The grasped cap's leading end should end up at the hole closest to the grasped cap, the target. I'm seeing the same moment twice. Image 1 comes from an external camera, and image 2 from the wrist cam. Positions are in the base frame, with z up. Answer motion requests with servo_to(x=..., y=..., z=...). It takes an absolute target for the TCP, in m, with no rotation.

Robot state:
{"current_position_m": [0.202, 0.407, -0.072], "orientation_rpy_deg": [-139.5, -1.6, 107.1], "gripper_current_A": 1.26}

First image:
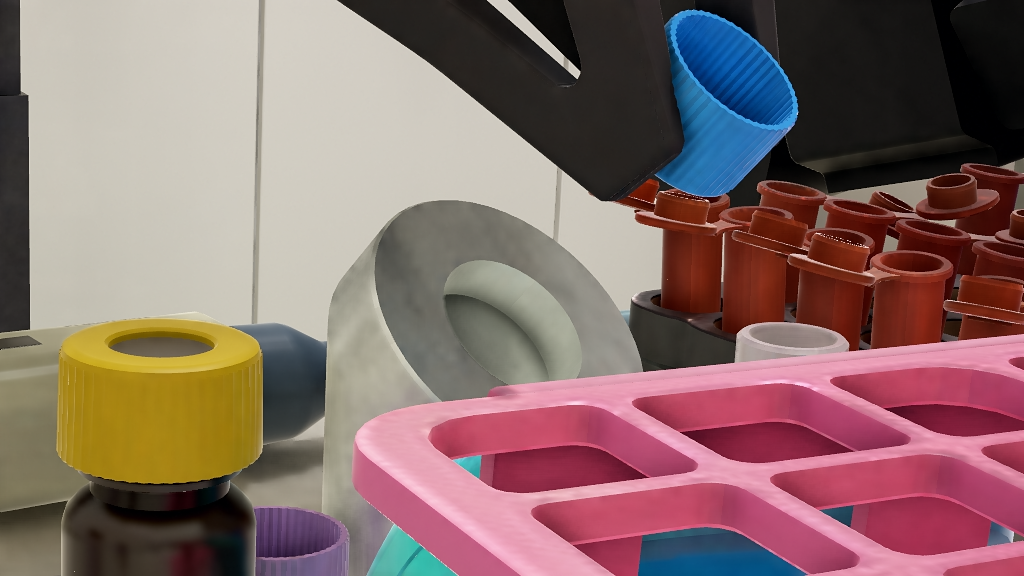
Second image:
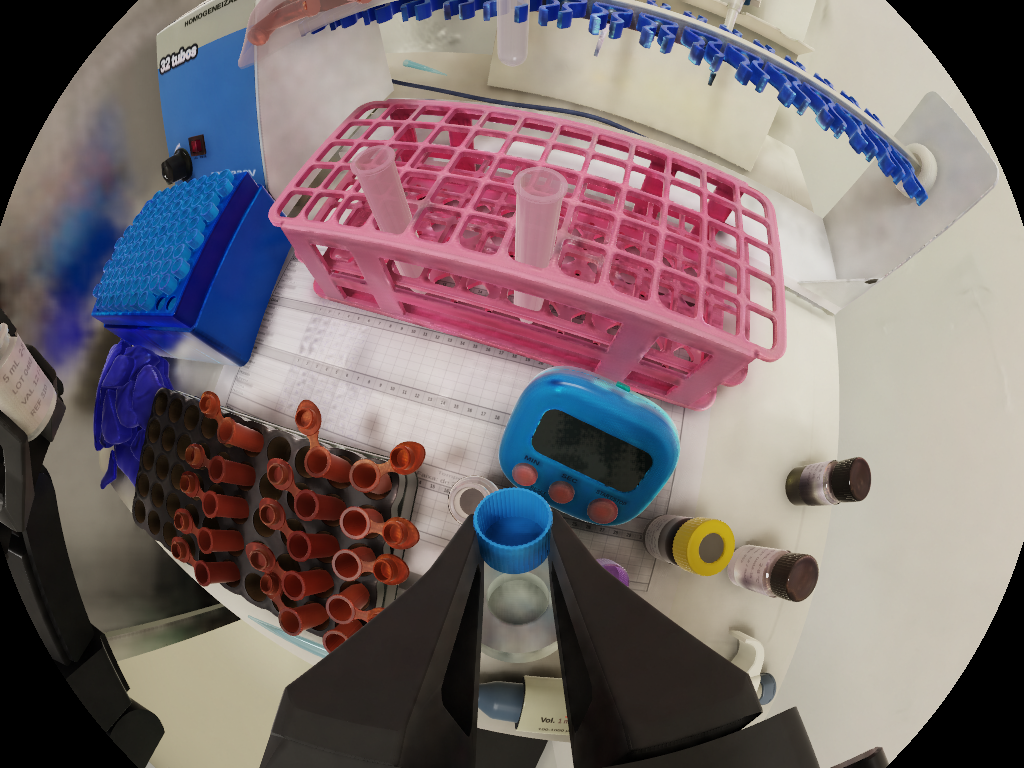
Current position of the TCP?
[0.202, 0.407, -0.072]
